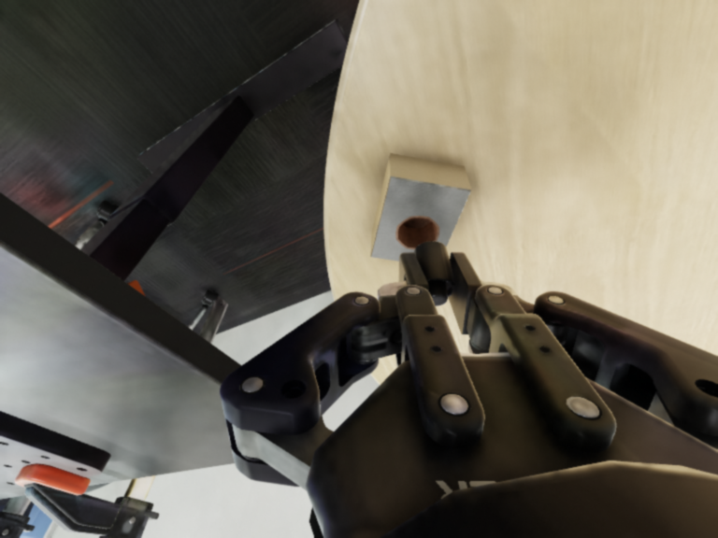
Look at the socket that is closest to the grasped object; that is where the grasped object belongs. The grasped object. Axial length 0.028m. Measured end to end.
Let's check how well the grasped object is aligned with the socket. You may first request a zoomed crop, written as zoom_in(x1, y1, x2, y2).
zoom_in(350, 170, 470, 290)
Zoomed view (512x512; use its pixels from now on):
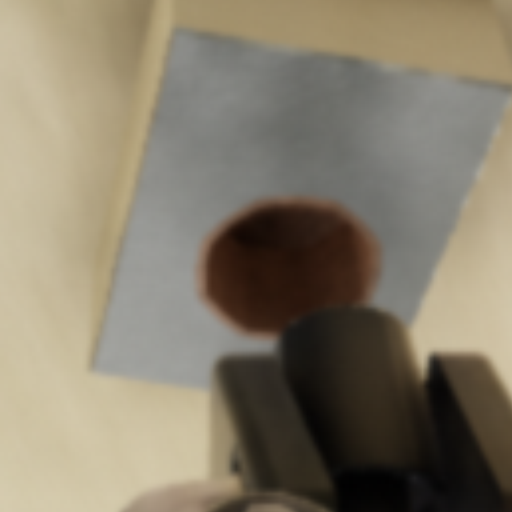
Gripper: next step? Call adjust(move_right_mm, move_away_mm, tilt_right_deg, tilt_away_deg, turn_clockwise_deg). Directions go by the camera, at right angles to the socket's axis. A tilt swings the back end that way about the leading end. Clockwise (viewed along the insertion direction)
adjust(-5.3, 0.4, 0, -9, 0)
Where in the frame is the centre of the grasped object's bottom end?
(342, 348)
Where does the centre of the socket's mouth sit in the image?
(287, 271)
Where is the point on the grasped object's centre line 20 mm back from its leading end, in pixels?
(360, 495)
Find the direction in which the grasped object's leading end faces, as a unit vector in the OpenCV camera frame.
[0.02, -0.80, 0.60]
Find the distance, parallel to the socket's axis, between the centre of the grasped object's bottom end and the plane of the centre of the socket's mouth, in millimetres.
15.2 mm
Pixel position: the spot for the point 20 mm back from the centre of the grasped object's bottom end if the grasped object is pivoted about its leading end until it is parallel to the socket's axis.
(357, 477)
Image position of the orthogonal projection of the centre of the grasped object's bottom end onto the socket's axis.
(295, 356)
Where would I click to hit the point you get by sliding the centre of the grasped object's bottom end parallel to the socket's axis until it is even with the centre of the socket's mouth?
(331, 263)
